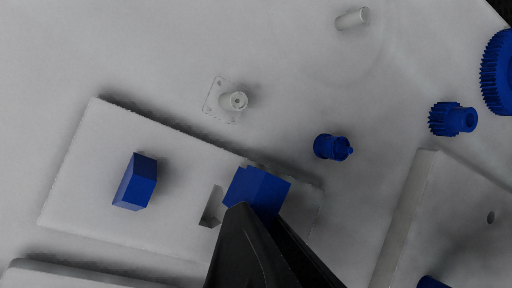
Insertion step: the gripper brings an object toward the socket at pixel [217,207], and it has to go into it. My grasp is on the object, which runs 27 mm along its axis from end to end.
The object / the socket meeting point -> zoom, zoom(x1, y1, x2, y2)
zoom(170, 110, 310, 250)
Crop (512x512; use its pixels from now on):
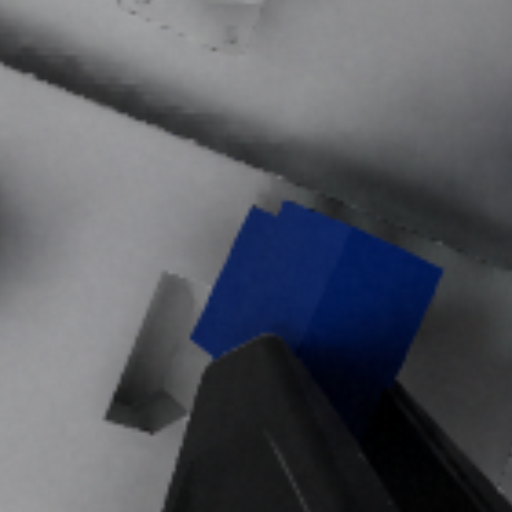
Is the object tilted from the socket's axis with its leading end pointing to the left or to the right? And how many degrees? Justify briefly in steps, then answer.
Leading end at (250, 284)
20 mm back along its center line: (325, 328)
If it were straight, that would be at (325, 326)
The difference has a component of 0.1 px to the left
At about 8.82 px/mm, that's 0.1 / 8.82 = 0.0 mm
Its tail end leans asin(0.0 / 20) = 0° that way
Answer: 0°
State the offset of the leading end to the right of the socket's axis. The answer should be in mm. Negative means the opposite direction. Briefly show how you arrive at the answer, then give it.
Leading end at (250, 284), socket at (172, 357)
Gap along the axis ≈ 6.0 mm
Pushed straight in, it lands at (231, 273)
Its miss has a component of 60.8 px to the right
Scale that way ≈ 7.84 px/mm
Offset = 60.8 / 7.84 = 7.8 mm
Answer: 7.8
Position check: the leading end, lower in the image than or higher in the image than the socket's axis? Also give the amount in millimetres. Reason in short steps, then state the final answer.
Leading end at (250, 284), socket at (172, 357)
Gap along the axis ≈ 6.0 mm
Pushed straight in, it lands at (231, 273)
Its miss has a component of 75.7 px toward the top of the picture
Scale that way ≈ 8.08 px/mm
Offset = 75.7 / 8.08 = 9.4 mm
Answer: higher, 9.4 mm
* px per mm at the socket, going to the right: 8.0
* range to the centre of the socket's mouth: 14.8 cm
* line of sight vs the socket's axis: 25°
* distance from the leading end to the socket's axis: 12.2 mm
